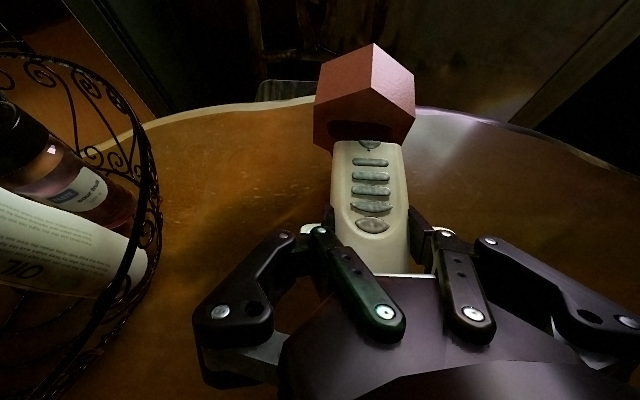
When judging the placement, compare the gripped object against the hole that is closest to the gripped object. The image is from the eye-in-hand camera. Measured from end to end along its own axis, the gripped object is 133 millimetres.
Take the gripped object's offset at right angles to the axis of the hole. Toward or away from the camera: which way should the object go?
Away from the camera

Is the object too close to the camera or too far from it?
Too close

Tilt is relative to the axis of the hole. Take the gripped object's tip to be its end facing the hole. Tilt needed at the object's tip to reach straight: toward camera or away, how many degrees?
Away, 4°

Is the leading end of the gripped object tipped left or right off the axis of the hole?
Left

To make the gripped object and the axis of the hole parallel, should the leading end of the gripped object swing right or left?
Right

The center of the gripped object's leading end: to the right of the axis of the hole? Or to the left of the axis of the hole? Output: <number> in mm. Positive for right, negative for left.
6.1

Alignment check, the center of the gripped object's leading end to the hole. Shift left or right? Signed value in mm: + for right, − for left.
-6.1
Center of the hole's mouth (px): [359, 132]
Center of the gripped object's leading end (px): [365, 148]
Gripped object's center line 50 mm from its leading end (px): [367, 211]
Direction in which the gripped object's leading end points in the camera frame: [0.04, -0.92, 0.39]
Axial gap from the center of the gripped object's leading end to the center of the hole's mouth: 19.2 mm
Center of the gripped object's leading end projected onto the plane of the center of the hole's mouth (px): [367, 128]
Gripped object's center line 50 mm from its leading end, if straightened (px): [361, 209]
